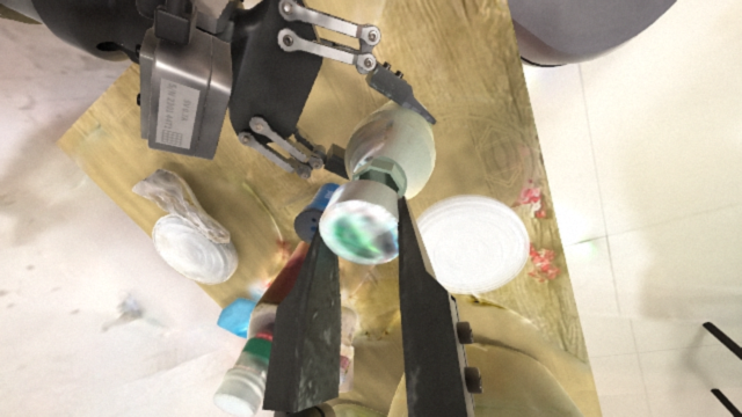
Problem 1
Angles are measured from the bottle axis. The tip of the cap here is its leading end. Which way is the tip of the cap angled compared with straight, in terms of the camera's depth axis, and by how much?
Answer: Toward the camera, 9°
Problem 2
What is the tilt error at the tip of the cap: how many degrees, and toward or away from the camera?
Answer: 9° toward the camera
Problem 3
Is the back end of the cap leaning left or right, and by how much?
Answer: Right, 4°
